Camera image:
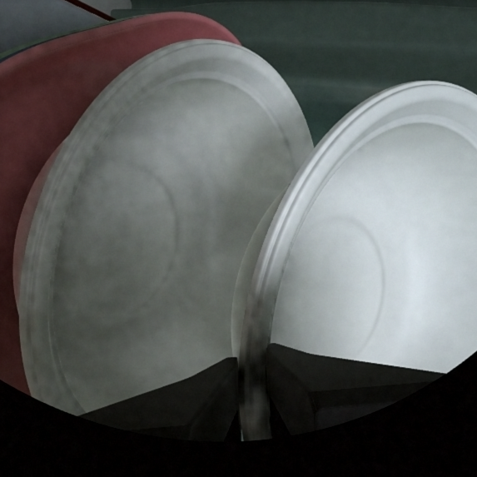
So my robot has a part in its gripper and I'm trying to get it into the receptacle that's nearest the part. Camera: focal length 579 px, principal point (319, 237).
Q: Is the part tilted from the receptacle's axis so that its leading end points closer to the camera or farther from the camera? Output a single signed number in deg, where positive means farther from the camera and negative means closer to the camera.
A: 19
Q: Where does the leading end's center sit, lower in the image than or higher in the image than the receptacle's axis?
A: Lower
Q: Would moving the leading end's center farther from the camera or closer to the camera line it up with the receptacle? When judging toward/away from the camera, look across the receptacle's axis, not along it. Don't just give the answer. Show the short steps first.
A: Leading end at (329, 294), receptacle at (222, 265)
Gap along the axis ≈ 26.7 mm
Pushed straight in, it lands at (264, 279)
Its miss has a component of 43.5 px farther from the camera
Scale that way ≈ 1.58 px/mm
Offset = 43.5 / 1.58 = 27.5 mm
=> Closer
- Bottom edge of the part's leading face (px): (301, 408)
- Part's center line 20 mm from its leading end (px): (374, 306)
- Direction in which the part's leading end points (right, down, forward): [-0.70, -0.12, 0.70]
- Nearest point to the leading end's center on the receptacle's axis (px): (294, 282)
